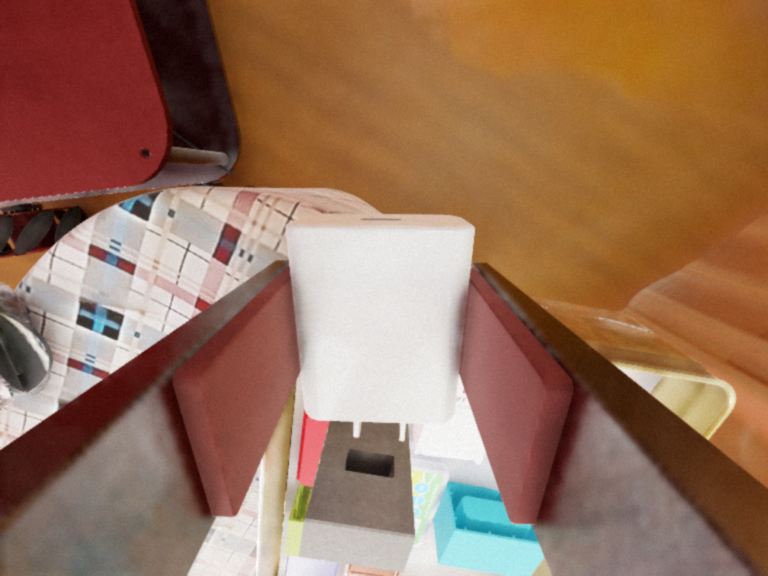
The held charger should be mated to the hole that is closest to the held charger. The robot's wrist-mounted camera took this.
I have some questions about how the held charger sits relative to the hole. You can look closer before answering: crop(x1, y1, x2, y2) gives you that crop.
crop(240, 250, 530, 540)
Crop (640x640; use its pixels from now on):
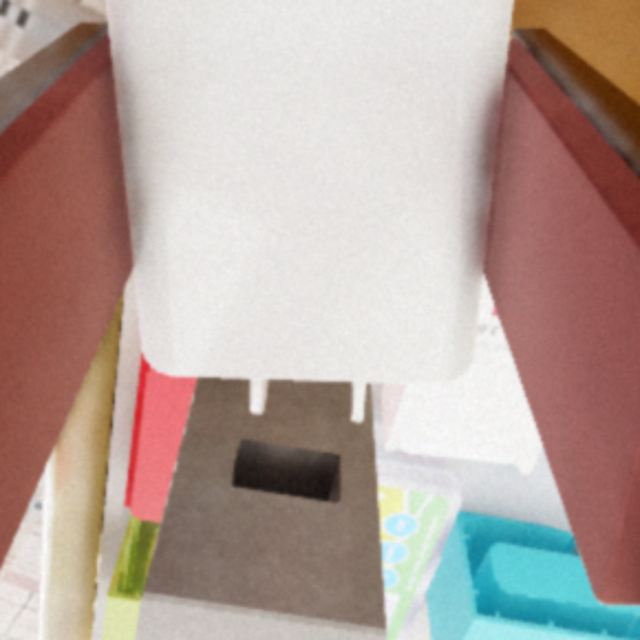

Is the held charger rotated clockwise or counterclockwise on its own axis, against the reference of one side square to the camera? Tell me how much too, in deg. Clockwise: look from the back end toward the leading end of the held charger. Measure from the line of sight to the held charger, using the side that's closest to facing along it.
Clockwise, 4.7°

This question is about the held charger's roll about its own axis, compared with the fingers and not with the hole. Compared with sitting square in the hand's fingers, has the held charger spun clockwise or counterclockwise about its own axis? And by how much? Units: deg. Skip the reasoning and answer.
Clockwise, 3.2°

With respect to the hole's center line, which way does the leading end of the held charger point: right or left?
Right

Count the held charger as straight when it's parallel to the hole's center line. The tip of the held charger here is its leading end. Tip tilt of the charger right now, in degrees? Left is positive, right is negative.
-10.4°

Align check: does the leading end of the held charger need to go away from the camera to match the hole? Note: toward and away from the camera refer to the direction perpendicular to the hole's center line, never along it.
Yes

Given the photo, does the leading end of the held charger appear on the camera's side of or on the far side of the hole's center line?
Camera's side

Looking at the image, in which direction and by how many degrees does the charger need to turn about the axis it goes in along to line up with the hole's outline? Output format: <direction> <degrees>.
counterclockwise 2.6

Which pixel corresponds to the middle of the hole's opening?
x=287, y=469

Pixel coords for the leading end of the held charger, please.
x=308, y=409

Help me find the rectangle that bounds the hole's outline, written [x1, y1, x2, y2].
[230, 438, 340, 503]

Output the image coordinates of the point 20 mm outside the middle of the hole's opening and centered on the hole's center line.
x=313, y=362

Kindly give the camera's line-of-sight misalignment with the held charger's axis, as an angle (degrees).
43.9°

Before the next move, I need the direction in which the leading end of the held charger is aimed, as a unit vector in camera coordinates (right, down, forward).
[-0.01, 0.94, 0.35]

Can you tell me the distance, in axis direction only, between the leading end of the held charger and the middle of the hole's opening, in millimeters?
16.7 mm

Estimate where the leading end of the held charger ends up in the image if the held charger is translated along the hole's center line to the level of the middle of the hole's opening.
x=286, y=499

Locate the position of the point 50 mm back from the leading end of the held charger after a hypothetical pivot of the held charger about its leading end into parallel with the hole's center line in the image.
x=396, y=46
